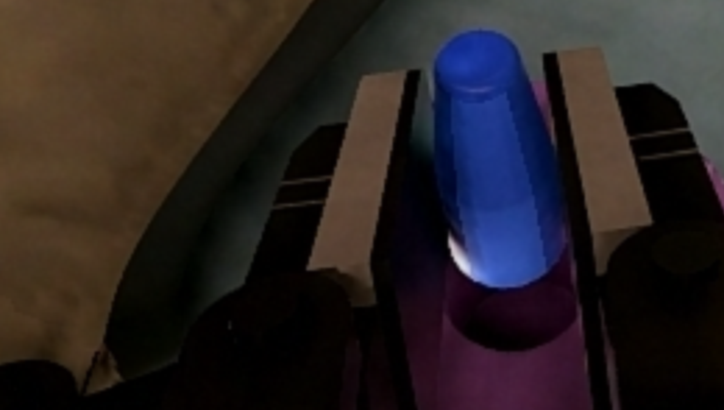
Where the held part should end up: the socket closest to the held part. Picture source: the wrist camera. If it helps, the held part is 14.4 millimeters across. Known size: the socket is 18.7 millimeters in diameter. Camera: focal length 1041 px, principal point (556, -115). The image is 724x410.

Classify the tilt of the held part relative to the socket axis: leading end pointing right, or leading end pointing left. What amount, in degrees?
0 degrees
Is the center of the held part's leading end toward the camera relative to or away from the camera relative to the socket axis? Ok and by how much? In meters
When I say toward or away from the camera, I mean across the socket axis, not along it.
Away, 0.004 m
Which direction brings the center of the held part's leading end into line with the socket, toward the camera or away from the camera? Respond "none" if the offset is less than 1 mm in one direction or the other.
Toward
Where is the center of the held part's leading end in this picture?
(508, 233)
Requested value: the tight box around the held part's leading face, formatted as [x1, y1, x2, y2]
[449, 181, 567, 290]
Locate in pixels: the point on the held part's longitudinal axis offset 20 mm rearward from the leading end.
(490, 137)
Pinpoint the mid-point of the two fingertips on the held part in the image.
(495, 166)
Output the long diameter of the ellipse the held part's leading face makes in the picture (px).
120 px
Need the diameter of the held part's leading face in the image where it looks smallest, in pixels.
107 px
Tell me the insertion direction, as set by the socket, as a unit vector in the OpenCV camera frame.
[0.07, 0.74, 0.67]
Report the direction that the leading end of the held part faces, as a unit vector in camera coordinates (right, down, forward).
[0.07, 0.75, 0.66]
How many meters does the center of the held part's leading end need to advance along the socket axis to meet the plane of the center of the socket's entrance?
0.003 m
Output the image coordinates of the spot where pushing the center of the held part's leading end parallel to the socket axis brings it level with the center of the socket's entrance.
(510, 244)
